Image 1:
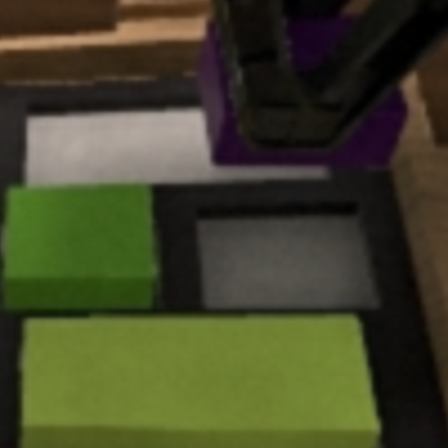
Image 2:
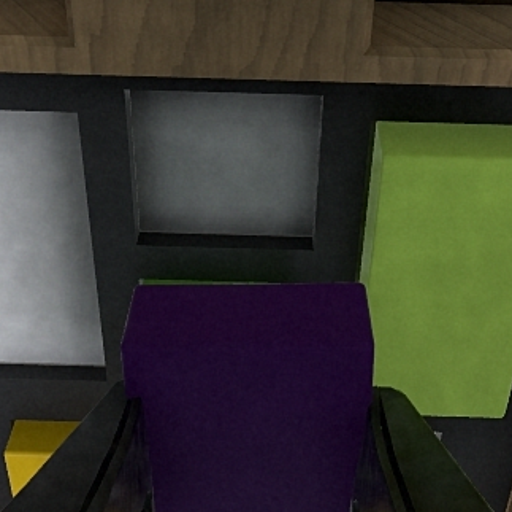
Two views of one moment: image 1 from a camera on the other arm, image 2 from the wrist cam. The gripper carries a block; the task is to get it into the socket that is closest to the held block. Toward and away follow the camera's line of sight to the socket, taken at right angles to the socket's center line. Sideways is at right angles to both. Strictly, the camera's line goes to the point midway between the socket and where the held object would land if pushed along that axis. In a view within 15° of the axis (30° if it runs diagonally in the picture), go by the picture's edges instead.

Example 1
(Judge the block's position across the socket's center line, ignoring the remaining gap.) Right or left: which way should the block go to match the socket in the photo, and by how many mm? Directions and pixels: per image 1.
Right, 4 mm

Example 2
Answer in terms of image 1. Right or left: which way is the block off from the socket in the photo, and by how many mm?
Left, 4 mm

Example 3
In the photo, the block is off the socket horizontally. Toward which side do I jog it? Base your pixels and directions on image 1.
The right side

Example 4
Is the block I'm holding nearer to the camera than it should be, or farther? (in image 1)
It's nearer than it should be.

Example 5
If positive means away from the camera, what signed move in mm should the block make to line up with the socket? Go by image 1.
+7 mm

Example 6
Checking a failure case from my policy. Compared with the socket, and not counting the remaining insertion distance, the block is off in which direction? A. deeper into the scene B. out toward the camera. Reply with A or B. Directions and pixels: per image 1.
B

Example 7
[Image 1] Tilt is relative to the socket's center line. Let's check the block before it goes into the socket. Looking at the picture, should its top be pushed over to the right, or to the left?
Left

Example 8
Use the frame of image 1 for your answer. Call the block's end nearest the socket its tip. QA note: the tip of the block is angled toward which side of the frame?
Left

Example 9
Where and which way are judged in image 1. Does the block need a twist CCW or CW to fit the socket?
It needs a 2.2° twist CW.

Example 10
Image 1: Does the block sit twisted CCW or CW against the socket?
It sits twisted 2.2° CCW.

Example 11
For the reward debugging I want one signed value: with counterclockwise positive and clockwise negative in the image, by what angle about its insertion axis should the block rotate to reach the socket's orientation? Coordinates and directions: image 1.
-2.2°
